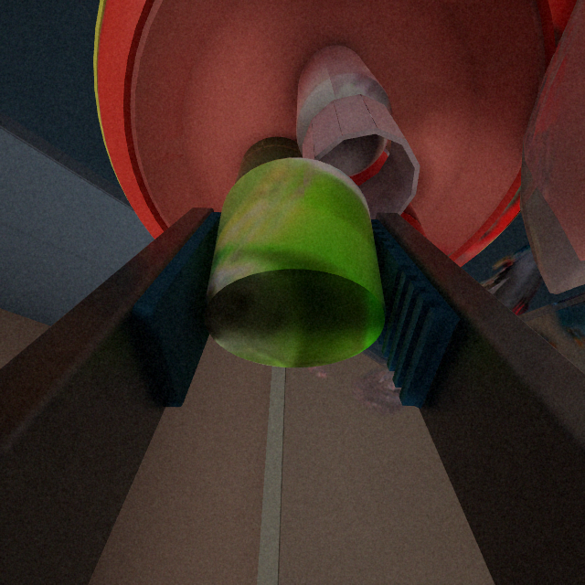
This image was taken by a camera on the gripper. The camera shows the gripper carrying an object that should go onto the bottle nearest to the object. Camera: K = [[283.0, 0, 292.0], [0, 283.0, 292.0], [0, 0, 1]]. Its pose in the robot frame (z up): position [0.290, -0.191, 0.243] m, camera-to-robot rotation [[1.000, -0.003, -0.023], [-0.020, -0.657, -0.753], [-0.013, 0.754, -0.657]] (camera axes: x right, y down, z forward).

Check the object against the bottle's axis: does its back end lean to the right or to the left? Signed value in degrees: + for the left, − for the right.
+0.2

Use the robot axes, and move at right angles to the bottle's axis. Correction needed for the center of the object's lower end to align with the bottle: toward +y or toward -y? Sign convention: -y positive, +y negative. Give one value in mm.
-3.2

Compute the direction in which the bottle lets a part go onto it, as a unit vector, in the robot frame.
[0.00, 0.00, -1.00]

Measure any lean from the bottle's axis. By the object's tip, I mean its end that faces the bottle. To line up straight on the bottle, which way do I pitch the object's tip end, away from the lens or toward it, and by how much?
Away from the lens, 1.6°

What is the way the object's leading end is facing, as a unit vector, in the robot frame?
[0.00, 0.03, -1.00]

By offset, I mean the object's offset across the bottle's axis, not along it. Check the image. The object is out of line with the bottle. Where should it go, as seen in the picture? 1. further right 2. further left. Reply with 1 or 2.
1

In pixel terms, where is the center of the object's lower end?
(295, 228)

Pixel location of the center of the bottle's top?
(360, 190)

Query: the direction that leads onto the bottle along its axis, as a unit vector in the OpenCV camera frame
[0.01, -0.75, 0.66]

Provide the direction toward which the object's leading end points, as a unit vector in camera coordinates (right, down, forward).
[0.01, -0.77, 0.64]

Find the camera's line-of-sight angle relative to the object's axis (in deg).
37.7

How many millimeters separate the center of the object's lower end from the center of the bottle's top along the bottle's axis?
14.5 mm

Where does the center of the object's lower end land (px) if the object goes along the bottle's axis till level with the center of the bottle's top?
(295, 200)

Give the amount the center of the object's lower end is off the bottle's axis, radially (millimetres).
20.0
